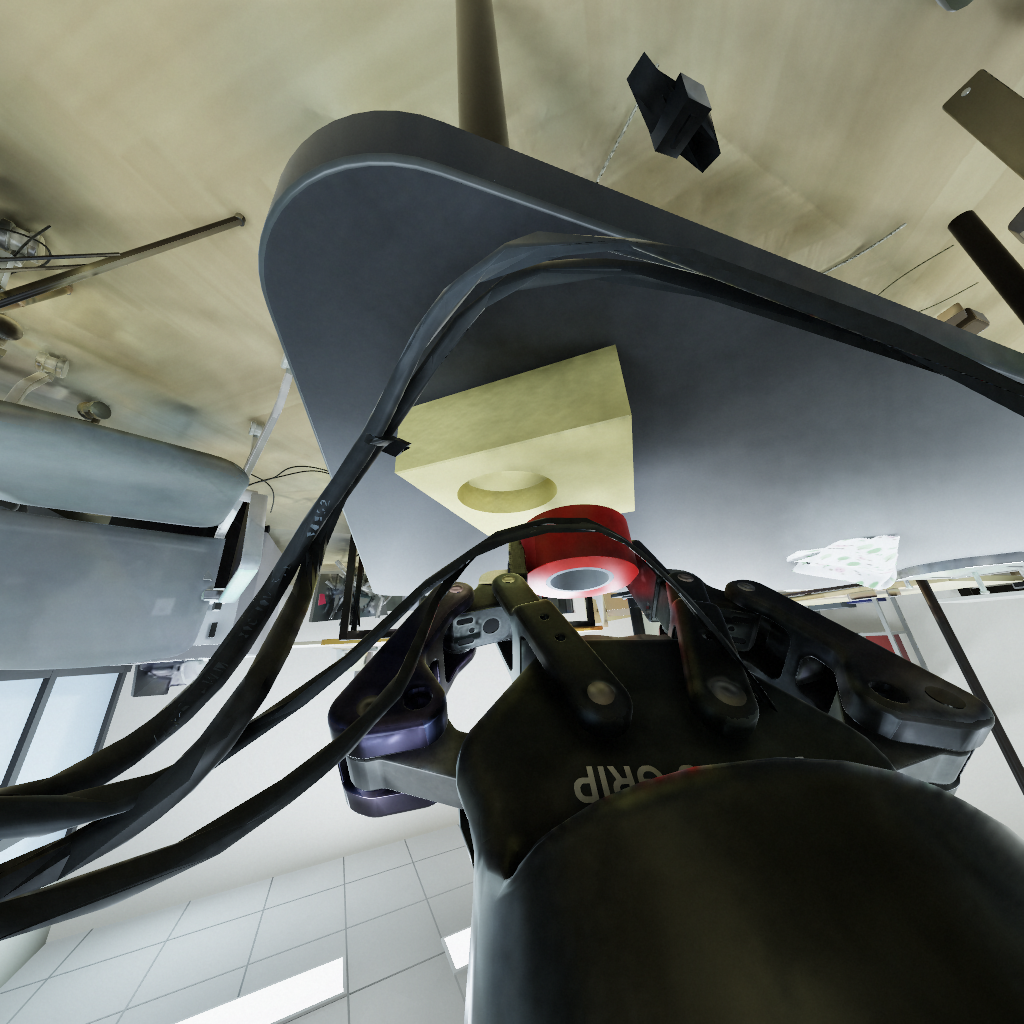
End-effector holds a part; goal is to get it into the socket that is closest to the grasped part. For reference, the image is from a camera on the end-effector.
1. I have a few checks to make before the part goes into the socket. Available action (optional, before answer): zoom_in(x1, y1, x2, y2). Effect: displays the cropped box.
zoom_in(400, 280, 830, 710)
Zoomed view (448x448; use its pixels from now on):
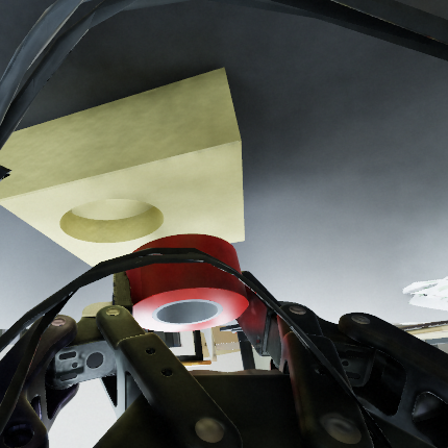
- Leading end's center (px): (179, 263)
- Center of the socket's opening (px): (112, 223)
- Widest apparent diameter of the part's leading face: 112 px
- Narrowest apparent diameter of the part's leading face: 52 px
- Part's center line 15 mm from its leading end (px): (184, 293)
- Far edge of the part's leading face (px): (178, 286)
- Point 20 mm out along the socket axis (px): (114, 261)
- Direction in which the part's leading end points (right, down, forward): [-0.03, -0.85, 0.53]
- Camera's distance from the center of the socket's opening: 18.0 cm
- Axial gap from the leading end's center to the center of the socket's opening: 24.9 mm
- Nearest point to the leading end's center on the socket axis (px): (114, 271)
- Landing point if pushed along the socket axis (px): (173, 215)

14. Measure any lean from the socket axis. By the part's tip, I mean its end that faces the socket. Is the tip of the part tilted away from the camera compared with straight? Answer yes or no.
yes

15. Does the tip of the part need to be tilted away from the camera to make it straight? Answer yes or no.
no

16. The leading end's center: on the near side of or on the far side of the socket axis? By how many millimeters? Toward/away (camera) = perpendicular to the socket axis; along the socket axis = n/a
2.7 mm to the near side

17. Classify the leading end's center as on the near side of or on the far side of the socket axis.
Near side
